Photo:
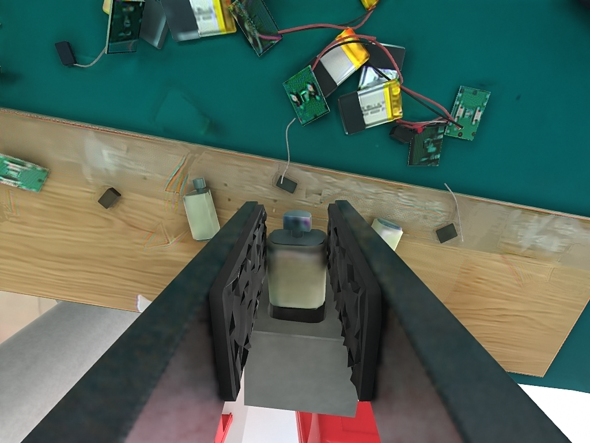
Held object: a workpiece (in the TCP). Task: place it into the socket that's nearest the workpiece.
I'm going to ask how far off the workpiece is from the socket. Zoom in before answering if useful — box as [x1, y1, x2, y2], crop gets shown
[210, 190, 380, 360]
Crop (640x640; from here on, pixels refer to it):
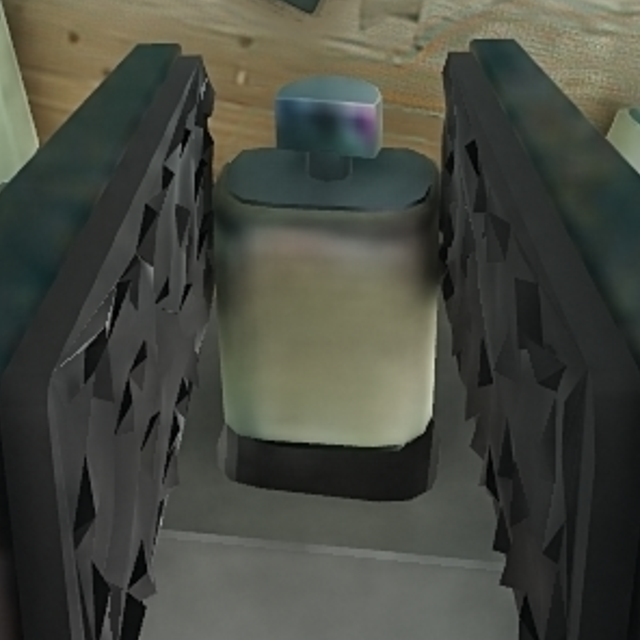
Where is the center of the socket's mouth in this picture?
(330, 448)
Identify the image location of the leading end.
(329, 413)
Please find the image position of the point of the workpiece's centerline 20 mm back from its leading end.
(328, 235)
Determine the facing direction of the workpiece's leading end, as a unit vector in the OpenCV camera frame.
[0.01, 0.92, 0.40]
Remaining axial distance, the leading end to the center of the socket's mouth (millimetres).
2 mm
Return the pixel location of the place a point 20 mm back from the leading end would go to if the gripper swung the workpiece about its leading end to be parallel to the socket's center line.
(342, 225)
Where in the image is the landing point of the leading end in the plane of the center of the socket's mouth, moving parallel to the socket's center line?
(327, 435)
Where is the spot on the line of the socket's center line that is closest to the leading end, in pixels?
(331, 426)
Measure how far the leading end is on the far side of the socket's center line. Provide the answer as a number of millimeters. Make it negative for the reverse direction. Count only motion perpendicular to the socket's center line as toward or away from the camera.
+2
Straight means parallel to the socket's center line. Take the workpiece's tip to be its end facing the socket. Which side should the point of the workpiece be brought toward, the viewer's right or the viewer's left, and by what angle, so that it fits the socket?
The viewer's left, 4°
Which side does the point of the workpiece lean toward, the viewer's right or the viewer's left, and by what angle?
The viewer's right, 4°
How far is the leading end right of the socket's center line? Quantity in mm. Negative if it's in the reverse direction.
0
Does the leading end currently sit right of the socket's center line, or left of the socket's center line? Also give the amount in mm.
0 mm
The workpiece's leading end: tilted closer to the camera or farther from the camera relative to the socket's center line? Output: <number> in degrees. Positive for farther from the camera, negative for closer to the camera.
+6
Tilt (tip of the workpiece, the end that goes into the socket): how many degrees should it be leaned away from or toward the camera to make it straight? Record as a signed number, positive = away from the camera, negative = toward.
-6°
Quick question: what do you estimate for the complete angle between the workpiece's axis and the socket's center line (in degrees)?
7
